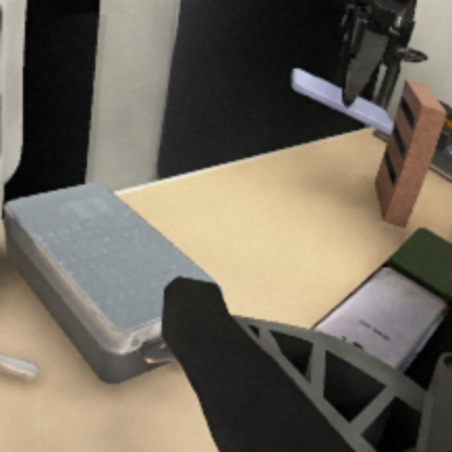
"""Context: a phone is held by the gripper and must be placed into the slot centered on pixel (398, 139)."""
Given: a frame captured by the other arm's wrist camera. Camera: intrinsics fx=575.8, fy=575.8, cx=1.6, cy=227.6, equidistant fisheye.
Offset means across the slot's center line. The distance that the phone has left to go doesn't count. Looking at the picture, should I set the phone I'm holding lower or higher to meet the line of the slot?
lower
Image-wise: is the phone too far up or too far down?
Too far up
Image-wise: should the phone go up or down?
Down
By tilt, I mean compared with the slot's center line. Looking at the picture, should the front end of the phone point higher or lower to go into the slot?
higher
